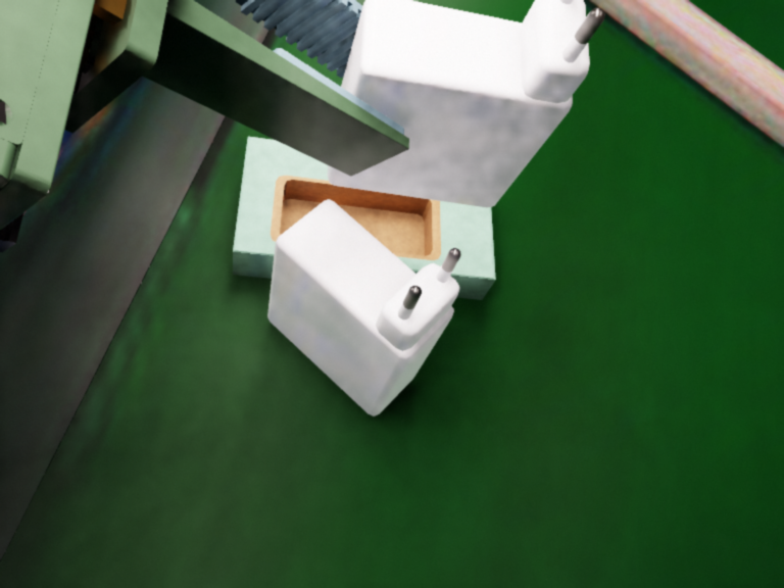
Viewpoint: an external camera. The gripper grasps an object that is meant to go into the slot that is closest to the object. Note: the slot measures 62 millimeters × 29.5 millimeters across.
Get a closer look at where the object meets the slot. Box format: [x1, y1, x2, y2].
[110, 0, 580, 470]
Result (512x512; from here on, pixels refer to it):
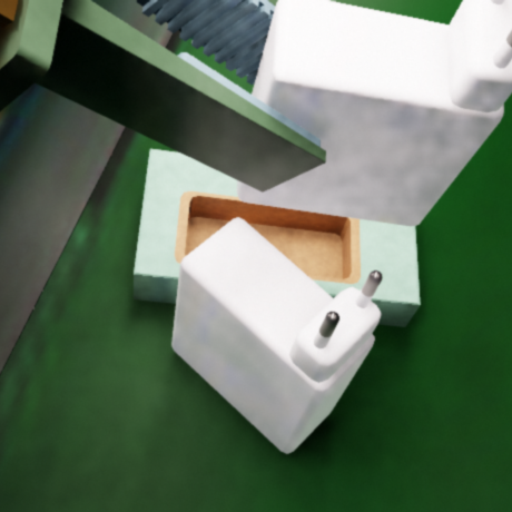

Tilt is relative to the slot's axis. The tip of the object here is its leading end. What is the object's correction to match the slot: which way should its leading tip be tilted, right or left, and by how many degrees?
Right, 3.6 degrees

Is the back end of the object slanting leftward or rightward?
It slants rightward.

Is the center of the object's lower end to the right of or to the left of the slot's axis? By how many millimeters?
right, 13.4 mm

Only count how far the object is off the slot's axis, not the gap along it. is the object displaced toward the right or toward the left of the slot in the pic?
toward the right

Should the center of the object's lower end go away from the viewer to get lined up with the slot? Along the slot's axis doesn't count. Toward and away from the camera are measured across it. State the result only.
yes

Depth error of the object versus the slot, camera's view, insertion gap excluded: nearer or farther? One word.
nearer

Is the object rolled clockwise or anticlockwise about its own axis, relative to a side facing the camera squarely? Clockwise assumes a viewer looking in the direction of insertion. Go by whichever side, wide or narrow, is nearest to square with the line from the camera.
anticlockwise

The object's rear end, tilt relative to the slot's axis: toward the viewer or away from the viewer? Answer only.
toward

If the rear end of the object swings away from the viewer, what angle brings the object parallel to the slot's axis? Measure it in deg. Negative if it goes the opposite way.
5.9
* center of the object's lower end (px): (329, 181)
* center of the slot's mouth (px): (270, 237)
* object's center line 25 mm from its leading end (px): (351, 138)
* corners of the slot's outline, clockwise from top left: (190, 194), (350, 214), (351, 280), (183, 261)
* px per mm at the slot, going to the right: 2.7
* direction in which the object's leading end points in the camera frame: [-0.23, 0.34, 0.91]
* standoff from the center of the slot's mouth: 49.7 mm
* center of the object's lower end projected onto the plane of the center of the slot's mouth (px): (300, 262)
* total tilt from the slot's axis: 6.9°
